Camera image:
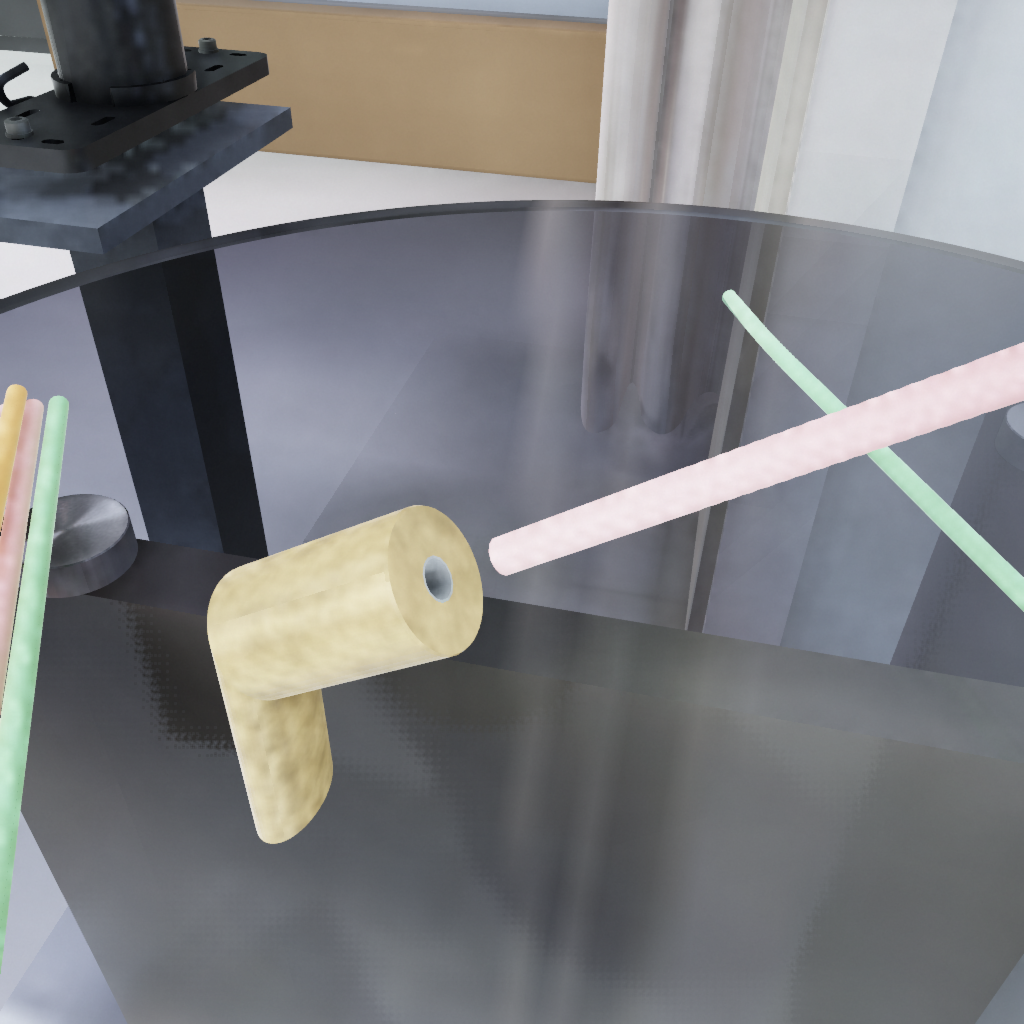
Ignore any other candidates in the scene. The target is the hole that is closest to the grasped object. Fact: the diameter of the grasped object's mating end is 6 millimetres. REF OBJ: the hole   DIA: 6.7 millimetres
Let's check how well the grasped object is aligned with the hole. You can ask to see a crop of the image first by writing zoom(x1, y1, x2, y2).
zoom(380, 410, 750, 780)
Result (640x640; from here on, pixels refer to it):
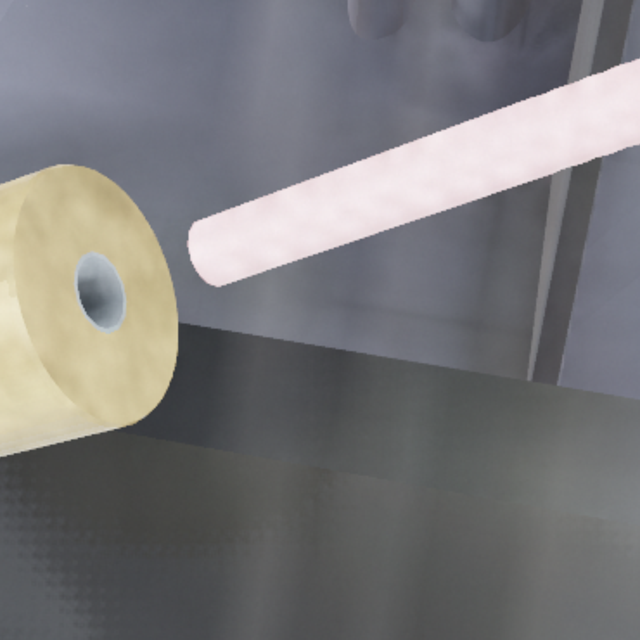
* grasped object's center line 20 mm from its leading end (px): [406, 183]
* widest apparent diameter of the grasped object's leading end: 68 px
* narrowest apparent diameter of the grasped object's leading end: 38 px
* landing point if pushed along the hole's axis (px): [96, 287]
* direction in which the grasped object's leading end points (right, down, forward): [-0.79, 0.30, 0.54]

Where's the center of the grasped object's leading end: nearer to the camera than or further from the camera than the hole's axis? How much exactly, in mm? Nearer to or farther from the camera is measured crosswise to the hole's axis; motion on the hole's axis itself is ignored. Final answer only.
0.4 mm nearer
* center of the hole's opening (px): [100, 292]
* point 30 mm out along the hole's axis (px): [393, 205]
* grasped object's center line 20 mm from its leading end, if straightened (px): [415, 191]

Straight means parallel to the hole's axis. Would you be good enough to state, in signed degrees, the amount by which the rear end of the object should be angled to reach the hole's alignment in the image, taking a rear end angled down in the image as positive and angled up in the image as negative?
+2°

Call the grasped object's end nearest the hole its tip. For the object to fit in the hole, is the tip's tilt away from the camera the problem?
Yes

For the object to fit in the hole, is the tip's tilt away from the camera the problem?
Yes
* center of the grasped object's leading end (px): [209, 252]
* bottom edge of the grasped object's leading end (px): [221, 286]
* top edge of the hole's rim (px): [90, 256]
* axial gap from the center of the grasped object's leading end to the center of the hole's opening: 12.4 mm
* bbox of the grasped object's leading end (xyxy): [188, 220, 231, 285]
